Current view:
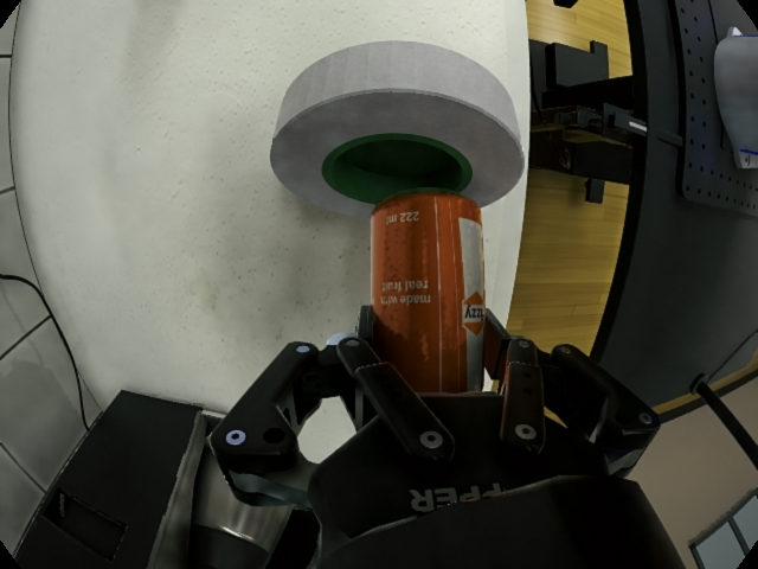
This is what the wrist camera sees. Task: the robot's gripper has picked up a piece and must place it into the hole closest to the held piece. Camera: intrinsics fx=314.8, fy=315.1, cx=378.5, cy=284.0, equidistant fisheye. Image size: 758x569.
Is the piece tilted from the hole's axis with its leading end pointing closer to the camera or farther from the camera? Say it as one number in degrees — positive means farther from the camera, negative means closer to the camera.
-4
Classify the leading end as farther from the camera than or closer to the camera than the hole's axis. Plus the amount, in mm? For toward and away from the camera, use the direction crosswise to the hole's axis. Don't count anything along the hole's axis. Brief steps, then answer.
Leading end at (426, 203), hole at (396, 177)
Gap along the axis ≈ 5.0 mm
Pushed straight in, it lands at (425, 195)
Its miss has a component of 17.5 px farther from the camera
Scale that way ≈ 0.88 px/mm
Offset = 17.5 / 0.88 = 19.9 mm
=> farther, 19.9 mm
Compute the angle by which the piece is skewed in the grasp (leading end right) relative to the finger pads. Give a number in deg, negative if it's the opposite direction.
-2
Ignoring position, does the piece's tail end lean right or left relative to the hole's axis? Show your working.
Leading end at (426, 203)
50 mm back along its center line: (427, 298)
If it were straight, that would be at (425, 298)
The difference has a component of 2.9 px right
At about 2.0 px/mm, that's 2.9 / 2.0 = 1.4 mm
Its tail end leans asin(1.4 / 50) = 2° that way, so its leading end points left
=> right
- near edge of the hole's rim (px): (393, 139)
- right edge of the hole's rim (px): (462, 178)
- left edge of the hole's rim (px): (332, 178)
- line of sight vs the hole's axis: 61 deg
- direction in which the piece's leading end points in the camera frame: [0.01, -1.00, 0.09]
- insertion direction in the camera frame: [0.04, -0.99, 0.16]
